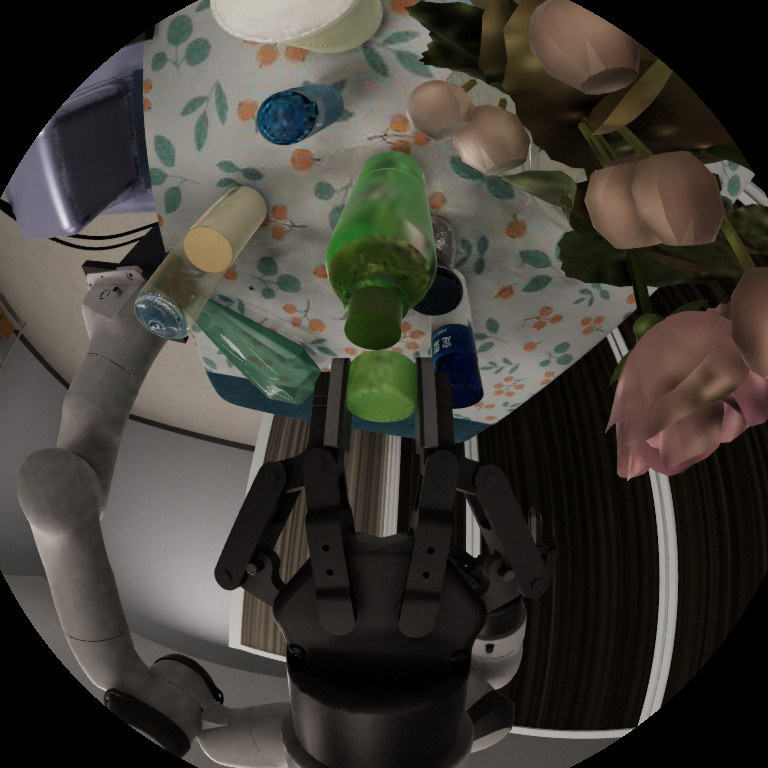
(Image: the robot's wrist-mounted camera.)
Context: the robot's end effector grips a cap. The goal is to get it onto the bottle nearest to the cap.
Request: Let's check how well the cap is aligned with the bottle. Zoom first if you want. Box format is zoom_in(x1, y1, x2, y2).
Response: zoom_in(290, 270, 460, 440)
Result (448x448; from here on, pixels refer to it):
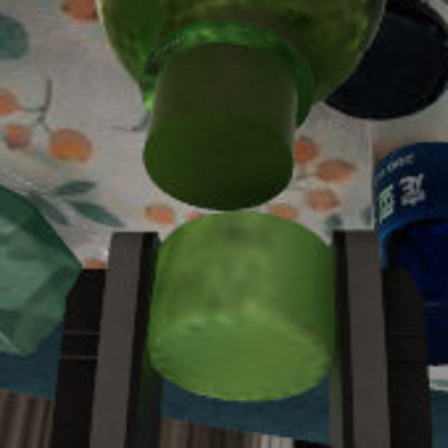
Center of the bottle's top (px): (218, 164)
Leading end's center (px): (246, 266)
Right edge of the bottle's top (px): (294, 171)
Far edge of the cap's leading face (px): (240, 313)
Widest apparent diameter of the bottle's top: 152 px
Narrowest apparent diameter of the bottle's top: 99 px
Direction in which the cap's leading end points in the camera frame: [0.06, -0.84, 0.54]
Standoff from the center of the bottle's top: 17.4 mm
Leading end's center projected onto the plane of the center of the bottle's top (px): (252, 184)
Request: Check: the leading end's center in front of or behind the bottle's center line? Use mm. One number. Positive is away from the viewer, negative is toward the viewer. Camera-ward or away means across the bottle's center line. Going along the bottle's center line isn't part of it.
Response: 4.6
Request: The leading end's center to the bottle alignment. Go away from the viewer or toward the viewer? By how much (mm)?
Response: 4.6 mm toward
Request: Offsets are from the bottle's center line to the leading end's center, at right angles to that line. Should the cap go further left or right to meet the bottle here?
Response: left
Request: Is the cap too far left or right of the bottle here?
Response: right
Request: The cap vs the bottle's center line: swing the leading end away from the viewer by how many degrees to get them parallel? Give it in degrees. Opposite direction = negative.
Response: -1
